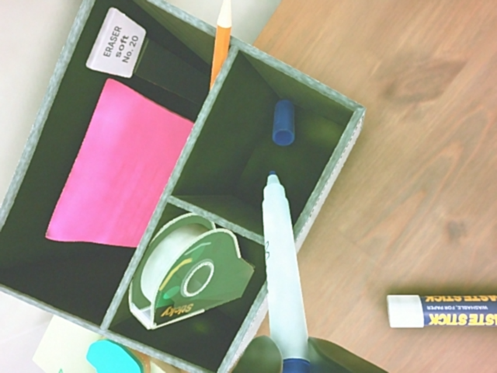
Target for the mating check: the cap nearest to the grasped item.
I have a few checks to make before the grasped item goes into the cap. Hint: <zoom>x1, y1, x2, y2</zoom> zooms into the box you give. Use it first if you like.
<zoom>220, 120, 330, 230</zoom>
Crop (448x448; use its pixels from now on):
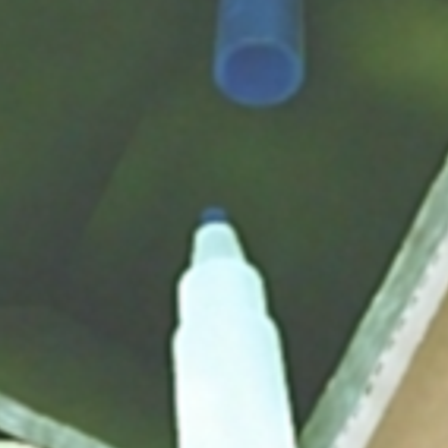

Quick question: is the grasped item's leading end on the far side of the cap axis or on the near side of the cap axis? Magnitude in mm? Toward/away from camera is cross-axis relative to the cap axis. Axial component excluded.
1 mm to the far side

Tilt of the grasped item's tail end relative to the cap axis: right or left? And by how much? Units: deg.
6.0° right

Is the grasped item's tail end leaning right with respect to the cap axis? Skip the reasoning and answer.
Yes

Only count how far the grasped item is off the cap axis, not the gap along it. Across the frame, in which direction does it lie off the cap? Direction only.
left

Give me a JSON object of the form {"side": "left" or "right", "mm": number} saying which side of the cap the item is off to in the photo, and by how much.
{"side": "left", "mm": 6}

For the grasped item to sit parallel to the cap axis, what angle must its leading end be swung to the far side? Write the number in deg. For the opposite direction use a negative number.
-9.3

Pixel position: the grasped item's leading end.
x=213, y=215

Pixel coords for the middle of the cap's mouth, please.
x=258, y=73

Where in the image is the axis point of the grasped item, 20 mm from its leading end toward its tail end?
x=221, y=299

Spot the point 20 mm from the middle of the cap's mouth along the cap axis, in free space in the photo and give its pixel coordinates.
x=254, y=156

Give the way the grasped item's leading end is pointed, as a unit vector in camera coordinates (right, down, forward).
[-0.01, -0.64, 0.77]

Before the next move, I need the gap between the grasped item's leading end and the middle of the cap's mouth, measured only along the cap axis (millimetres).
33

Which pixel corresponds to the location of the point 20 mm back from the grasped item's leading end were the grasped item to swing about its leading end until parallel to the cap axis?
x=206, y=314

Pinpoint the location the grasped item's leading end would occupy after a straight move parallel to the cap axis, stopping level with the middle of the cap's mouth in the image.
x=222, y=73
